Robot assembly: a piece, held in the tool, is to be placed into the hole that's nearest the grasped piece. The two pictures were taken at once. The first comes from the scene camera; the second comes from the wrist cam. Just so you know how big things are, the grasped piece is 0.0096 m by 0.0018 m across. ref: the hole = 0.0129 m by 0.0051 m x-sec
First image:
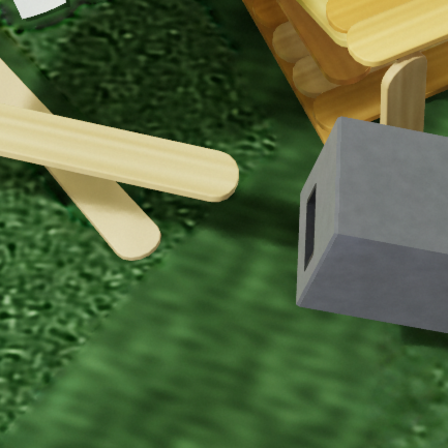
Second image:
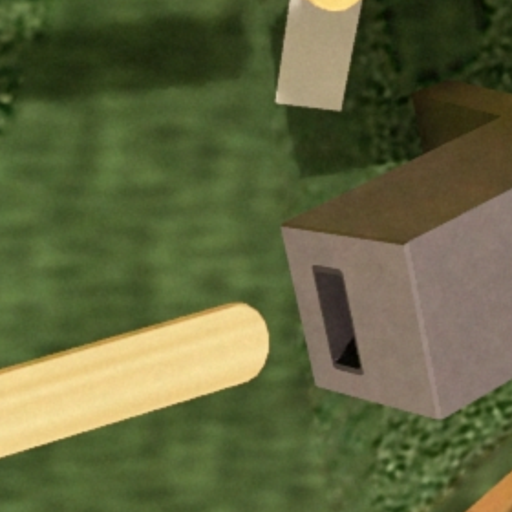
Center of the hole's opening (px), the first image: [310, 227]
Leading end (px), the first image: [238, 181]
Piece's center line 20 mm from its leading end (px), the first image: [119, 155]
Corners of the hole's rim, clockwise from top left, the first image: [315, 186], [313, 251], [304, 267], [307, 203]
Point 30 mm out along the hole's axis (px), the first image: [132, 194]
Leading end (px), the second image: [265, 334]
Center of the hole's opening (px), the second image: [337, 320]
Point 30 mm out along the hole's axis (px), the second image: [150, 419]
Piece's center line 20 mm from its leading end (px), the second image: [118, 378]
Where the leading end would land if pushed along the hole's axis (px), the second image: [346, 292]
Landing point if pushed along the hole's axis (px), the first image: [315, 196]

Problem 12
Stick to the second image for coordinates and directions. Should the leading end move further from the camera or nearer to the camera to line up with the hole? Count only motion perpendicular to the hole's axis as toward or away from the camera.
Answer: Further

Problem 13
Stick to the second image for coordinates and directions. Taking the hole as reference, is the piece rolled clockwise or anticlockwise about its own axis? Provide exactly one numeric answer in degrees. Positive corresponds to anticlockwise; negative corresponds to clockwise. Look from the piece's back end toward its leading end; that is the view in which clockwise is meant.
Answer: +1

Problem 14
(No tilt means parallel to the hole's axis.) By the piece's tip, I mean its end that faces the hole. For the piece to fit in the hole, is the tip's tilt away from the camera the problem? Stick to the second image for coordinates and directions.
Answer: No

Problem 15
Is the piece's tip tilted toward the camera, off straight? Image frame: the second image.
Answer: Yes.

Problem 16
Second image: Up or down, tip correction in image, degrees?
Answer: Up 10°

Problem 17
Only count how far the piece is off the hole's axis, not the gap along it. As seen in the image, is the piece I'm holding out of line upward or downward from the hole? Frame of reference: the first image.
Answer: upward

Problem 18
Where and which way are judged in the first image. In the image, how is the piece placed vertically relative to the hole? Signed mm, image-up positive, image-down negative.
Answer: +5.2 mm
